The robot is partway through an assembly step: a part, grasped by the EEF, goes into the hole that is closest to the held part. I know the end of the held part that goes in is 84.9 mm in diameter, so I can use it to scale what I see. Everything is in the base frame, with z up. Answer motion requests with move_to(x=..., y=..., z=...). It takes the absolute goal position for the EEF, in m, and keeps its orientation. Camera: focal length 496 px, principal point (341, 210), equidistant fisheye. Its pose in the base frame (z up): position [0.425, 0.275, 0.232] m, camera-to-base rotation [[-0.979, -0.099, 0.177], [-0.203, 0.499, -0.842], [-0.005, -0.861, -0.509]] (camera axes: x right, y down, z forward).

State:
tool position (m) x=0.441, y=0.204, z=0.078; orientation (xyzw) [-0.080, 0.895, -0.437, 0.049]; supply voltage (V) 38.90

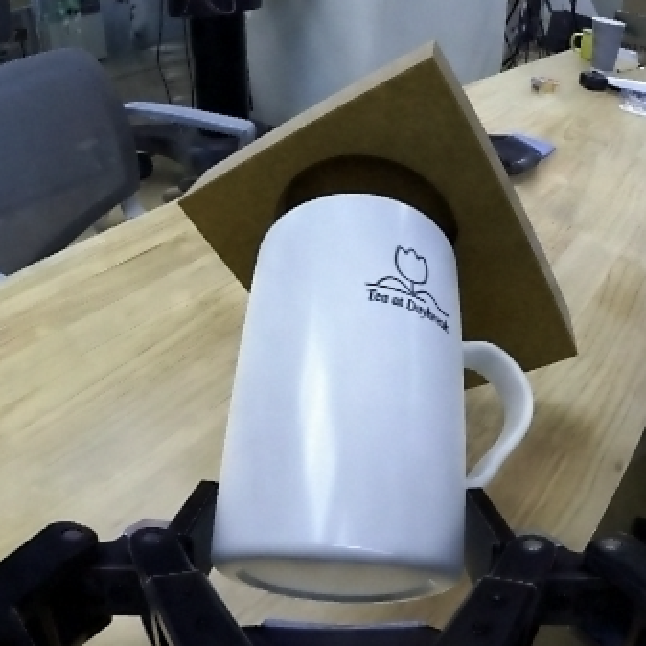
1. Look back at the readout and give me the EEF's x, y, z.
x=0.441, y=0.204, z=0.078
